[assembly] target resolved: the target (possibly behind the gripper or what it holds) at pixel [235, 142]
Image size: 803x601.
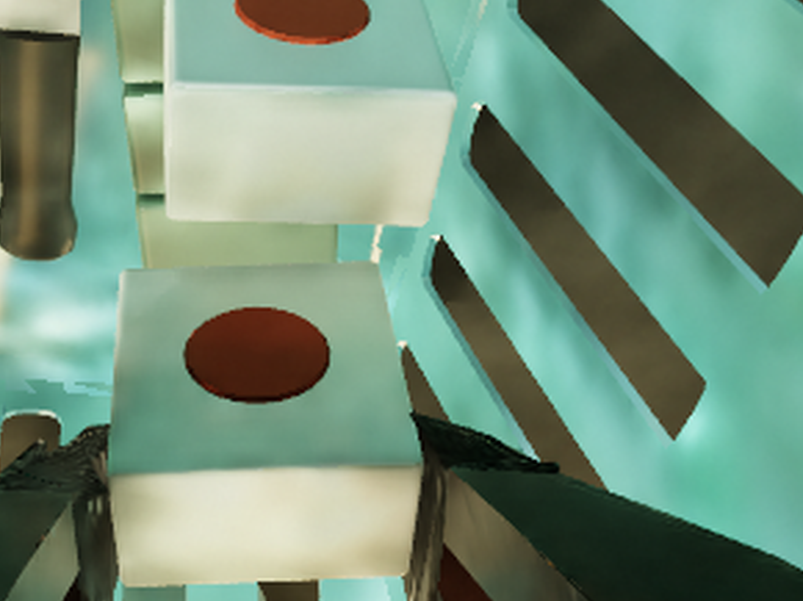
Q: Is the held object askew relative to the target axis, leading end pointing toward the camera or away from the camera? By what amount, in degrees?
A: 4 degrees away

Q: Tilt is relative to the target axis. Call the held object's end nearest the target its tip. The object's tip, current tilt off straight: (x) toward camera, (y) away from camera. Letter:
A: y

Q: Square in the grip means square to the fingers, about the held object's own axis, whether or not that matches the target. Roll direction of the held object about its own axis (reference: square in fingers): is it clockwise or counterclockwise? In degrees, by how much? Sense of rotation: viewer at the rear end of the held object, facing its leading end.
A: 0 degrees

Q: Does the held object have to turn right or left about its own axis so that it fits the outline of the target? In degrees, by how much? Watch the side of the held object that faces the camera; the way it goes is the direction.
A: 1 degree left

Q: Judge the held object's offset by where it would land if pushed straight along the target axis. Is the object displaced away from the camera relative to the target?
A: Yes

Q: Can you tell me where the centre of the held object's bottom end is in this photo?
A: (249, 320)

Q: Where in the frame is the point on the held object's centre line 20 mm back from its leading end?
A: (257, 417)

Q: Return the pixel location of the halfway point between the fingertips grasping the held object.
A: (257, 455)

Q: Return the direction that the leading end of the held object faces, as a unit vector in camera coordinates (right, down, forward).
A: [-0.04, -0.68, 0.73]

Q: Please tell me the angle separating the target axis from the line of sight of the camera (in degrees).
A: 34

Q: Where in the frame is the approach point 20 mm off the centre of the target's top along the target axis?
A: (242, 217)

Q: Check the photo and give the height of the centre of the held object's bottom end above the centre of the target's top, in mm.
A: 41

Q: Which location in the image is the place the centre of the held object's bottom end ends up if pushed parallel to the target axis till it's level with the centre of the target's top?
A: (235, 153)
